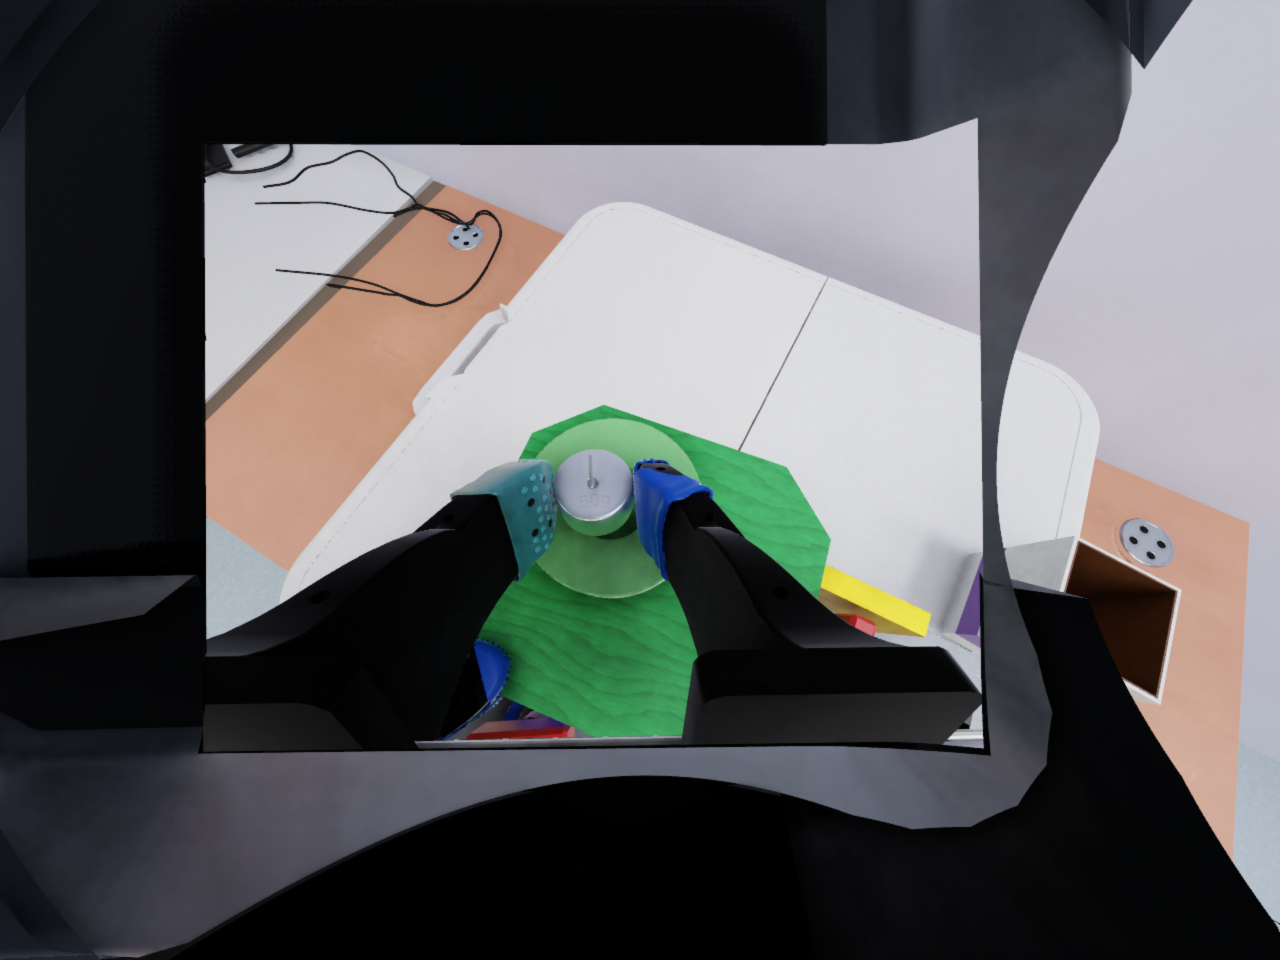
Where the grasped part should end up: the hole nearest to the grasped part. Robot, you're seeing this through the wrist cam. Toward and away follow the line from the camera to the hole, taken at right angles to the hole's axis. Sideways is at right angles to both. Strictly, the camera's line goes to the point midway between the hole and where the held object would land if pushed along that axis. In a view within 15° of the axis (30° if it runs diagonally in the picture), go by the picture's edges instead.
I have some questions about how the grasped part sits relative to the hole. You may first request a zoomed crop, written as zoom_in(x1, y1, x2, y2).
zoom_in(520, 430, 700, 610)
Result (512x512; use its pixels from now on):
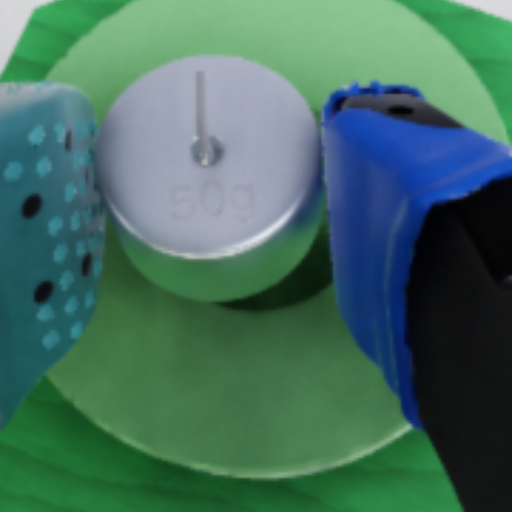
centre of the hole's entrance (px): (258, 199)
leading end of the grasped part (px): (220, 204)
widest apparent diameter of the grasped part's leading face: 208 px
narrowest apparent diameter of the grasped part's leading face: 187 px
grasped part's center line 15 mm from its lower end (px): (207, 149)
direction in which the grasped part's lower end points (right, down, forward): [-0.01, 0.45, 0.89]
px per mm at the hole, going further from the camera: 7.4
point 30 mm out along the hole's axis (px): (235, 120)
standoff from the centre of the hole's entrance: 10 mm
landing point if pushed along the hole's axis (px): (229, 226)
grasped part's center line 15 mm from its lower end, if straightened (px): (204, 167)
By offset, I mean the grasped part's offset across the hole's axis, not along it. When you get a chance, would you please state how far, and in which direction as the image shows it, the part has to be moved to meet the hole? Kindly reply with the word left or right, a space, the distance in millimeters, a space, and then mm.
right 5 mm
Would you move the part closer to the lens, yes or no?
No
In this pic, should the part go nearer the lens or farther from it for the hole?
Farther
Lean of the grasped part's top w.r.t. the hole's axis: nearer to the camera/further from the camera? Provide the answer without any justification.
further
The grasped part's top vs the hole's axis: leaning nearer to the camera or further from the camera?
further
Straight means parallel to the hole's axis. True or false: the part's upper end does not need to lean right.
true
